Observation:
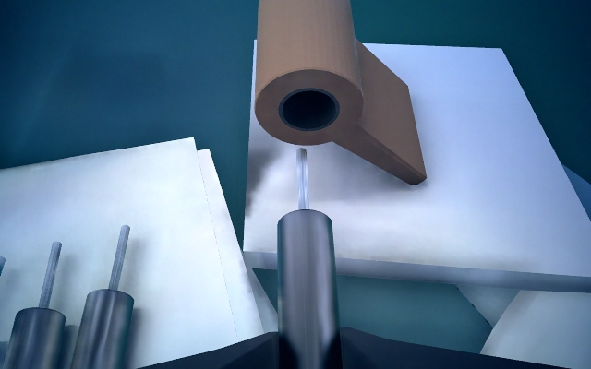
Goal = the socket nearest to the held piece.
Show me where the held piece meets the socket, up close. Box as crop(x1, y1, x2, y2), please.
crop(140, 0, 440, 300)
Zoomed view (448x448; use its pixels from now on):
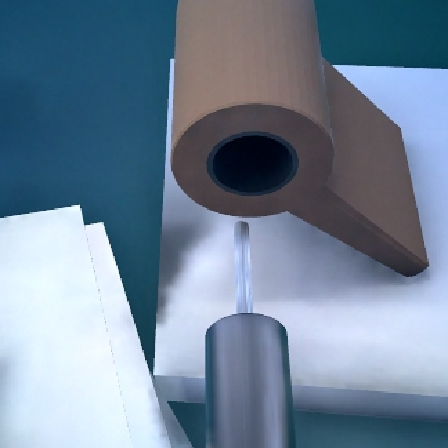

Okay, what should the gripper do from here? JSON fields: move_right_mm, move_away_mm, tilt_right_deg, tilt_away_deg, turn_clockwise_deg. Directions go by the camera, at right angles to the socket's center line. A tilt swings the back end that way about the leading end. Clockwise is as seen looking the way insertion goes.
{"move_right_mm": 2.8, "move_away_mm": -5.0, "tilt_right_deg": -1, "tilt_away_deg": 2, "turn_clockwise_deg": 0}

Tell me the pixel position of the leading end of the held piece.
(240, 224)

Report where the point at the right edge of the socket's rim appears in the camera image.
(293, 163)

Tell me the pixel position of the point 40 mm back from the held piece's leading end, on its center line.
(249, 402)

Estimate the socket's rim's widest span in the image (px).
81 px

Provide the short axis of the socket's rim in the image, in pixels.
57 px

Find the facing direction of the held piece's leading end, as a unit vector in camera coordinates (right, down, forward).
[-0.03, -0.78, 0.62]

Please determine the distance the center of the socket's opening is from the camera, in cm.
16.1 cm

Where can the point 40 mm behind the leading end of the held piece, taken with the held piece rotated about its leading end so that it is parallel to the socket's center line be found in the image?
(246, 406)

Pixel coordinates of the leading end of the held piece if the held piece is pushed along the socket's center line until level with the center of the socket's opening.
(239, 183)
